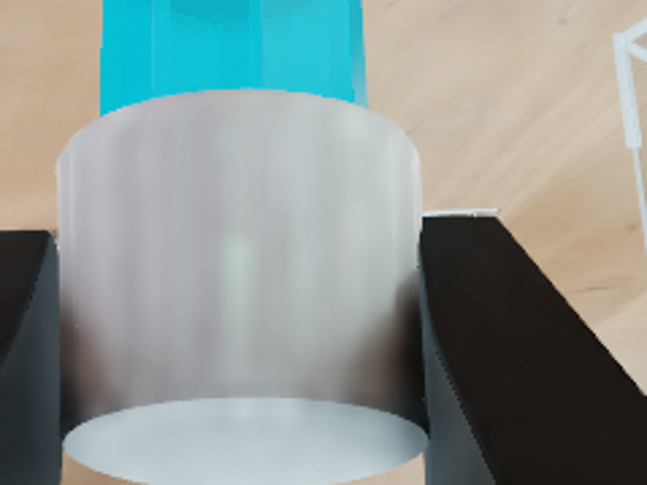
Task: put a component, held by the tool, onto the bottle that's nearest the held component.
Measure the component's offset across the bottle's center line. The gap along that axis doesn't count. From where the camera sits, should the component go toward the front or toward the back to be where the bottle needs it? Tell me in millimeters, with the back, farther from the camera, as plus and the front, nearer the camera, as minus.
+2.5 mm

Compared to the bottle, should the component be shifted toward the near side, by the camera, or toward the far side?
Toward the far side, 2.5 mm.
